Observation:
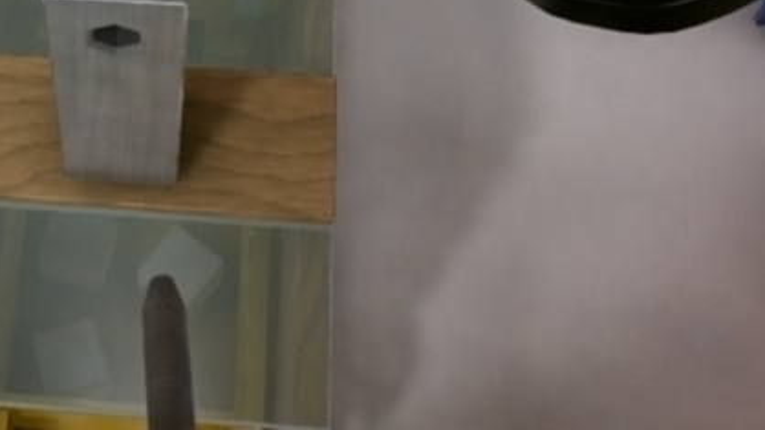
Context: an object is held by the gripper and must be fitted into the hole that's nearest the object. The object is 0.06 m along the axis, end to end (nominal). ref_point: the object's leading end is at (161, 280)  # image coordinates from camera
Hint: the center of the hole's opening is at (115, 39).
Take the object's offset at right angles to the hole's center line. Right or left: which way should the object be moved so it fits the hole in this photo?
left
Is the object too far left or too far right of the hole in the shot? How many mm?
Right, 9.0 mm
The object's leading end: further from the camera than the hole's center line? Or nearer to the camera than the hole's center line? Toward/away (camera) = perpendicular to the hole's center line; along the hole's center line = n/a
Further
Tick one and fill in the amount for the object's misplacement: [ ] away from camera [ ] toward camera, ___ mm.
Away from camera, 1.8 mm
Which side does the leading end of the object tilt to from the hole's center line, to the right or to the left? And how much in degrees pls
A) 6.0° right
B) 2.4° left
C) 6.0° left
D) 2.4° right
C
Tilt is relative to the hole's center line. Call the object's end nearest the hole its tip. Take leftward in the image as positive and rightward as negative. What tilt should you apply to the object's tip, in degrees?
-6.0°
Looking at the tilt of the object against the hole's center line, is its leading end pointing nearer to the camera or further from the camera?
Further
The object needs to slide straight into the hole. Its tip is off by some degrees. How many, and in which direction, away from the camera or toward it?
18.3 degrees, away from the camera.
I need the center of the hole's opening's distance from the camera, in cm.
21.4 cm
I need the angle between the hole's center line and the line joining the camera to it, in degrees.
63.2°
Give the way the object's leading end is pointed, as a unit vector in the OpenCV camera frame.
[-0.01, -0.70, 0.71]
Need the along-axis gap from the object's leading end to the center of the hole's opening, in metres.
0.0348 m
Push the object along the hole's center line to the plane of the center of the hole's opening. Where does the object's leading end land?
(177, 50)
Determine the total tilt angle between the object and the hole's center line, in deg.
19.2°
